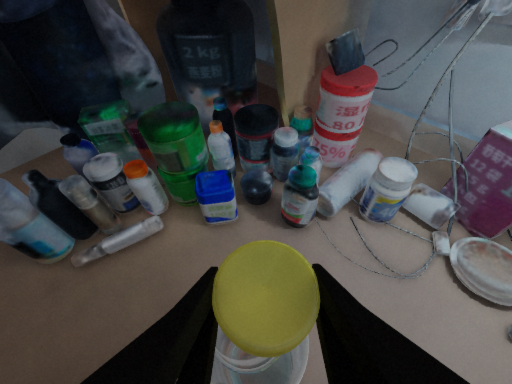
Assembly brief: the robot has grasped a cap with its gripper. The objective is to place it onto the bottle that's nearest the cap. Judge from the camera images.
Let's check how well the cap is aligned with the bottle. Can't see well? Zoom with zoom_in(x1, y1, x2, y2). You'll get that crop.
zoom_in(170, 170, 370, 370)
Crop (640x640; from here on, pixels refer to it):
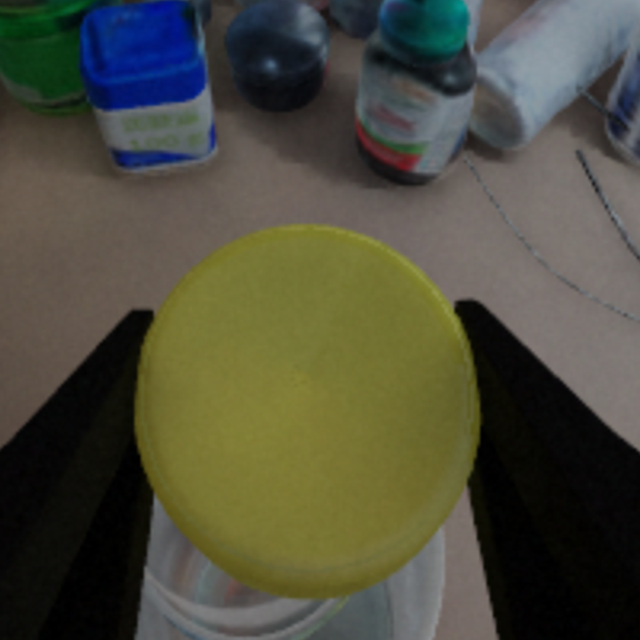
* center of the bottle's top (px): [235, 453]
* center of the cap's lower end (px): [306, 416]
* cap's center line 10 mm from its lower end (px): [305, 395]
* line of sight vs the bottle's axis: 15°
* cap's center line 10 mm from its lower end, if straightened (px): [304, 392]
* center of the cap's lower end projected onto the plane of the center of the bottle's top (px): [308, 432]
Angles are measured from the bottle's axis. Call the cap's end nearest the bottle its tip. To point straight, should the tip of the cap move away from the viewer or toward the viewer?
toward
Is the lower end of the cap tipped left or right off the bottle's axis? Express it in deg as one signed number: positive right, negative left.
0
